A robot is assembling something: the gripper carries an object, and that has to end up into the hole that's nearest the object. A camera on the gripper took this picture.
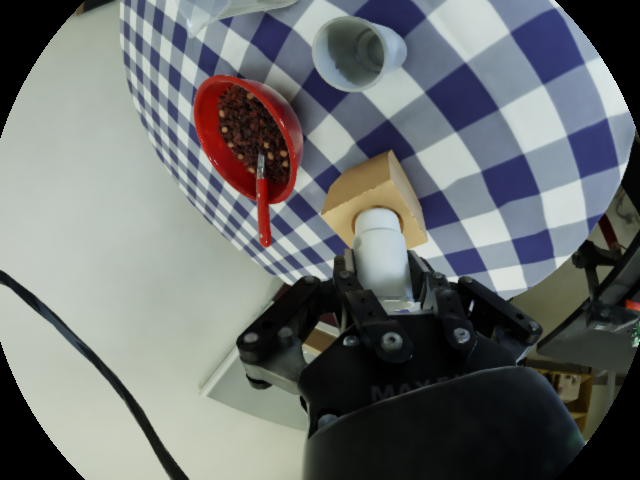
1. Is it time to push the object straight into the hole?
No. Swing the object's back end 5.7 deg left and 20.3 deg closer to the camera, pivoting on its leading end. Shift the object 15.1 mm farther from the camera. Then guide it straight in.
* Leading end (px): (376, 217)
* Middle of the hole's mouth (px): (377, 226)
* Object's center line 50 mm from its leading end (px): (380, 280)
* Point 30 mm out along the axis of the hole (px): (376, 253)
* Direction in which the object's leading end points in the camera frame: [0.05, -0.90, 0.44]
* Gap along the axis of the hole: 6.5 mm
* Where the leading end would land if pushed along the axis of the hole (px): (376, 212)
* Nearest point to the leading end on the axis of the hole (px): (377, 232)
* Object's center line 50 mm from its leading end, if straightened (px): (374, 267)
